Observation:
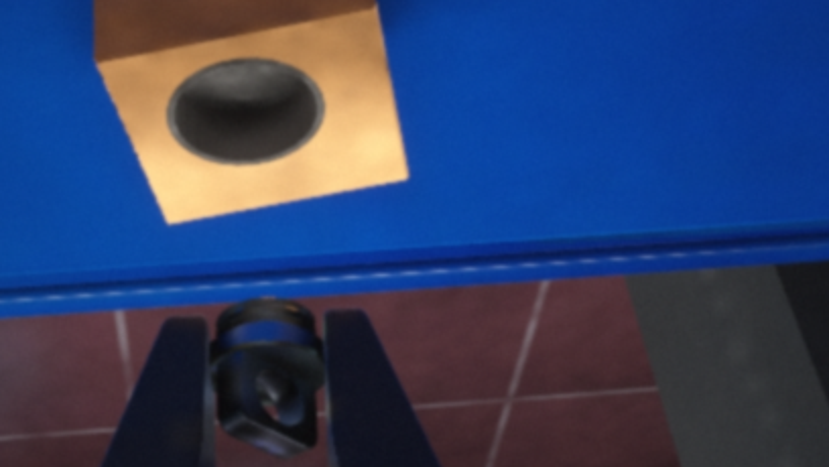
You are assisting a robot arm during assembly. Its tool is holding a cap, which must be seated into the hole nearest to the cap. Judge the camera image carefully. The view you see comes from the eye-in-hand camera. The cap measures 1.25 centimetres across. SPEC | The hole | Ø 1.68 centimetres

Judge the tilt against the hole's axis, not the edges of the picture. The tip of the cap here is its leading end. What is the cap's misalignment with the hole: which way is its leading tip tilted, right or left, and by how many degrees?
Right, 3 degrees
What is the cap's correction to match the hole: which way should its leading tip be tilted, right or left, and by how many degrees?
Left, 3 degrees
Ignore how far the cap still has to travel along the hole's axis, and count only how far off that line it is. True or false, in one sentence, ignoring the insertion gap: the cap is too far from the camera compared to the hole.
False, it is not too far from the camera.
